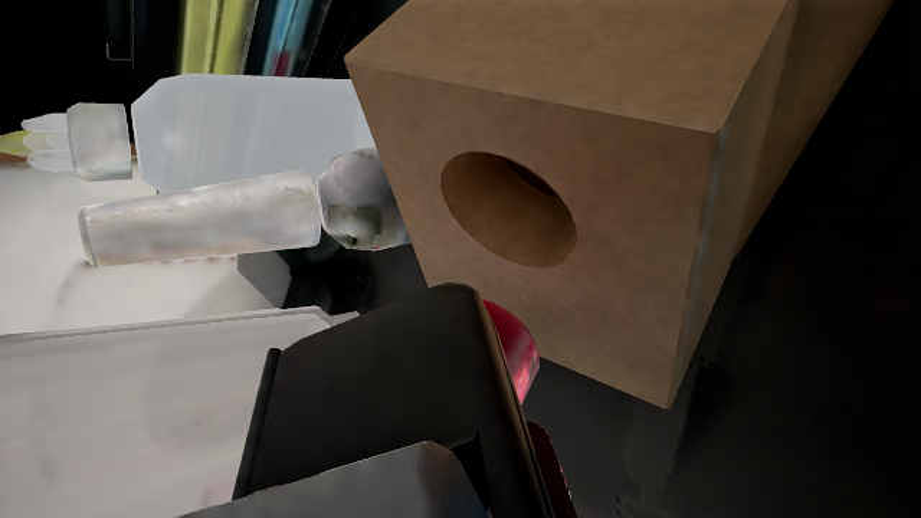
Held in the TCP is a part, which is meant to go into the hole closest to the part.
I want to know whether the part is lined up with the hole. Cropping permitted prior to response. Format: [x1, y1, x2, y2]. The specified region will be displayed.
[280, 88, 710, 518]
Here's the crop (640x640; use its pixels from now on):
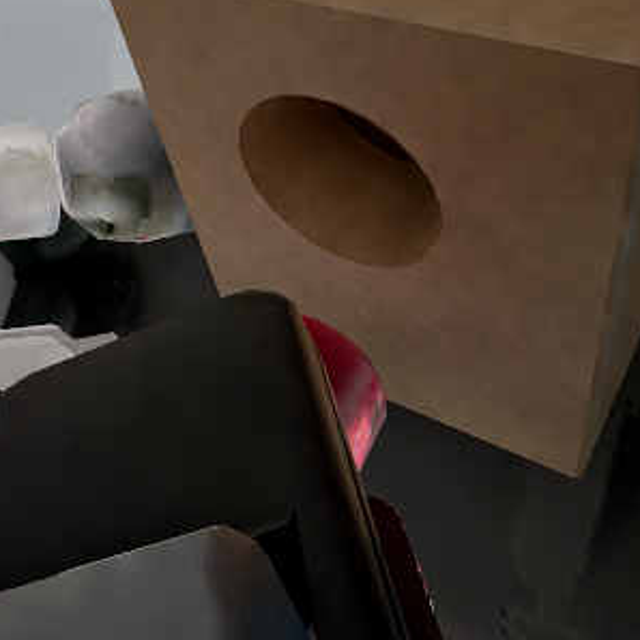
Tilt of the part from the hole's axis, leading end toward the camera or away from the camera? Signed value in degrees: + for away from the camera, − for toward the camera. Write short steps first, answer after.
Leading end at (318, 364)
10 mm back along its center line: (250, 456)
If it were straight, that would be at (251, 466)
The difference has a component of 6.0 px toward the camera
At about 4.07 px/mm, that's 6.0 / 4.07 = 1.5 mm
Its back end leans asin(1.5 / 10) = 9° that way, so its leading end points away from the camera
So: 9
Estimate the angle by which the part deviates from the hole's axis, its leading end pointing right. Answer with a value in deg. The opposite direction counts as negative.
3
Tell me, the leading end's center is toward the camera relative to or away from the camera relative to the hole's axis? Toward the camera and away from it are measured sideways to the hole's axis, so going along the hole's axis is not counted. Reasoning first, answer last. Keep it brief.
Leading end at (318, 364), hole at (335, 187)
Gap along the axis ≈ 8.6 mm
Pushed straight in, it lands at (368, 286)
Its miss has a component of 64.1 px away from the camera
Scale that way ≈ 6.73 px/mm
Offset = 64.1 / 6.73 = 9.5 mm
So: Away
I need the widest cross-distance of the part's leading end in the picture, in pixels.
170 px
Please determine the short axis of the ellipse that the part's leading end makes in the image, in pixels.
92 px
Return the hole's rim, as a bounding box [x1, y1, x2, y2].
[238, 95, 442, 267]
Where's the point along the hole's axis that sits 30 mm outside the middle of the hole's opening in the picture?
(89, 524)
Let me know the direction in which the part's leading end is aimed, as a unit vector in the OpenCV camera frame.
[0.53, -0.60, 0.60]
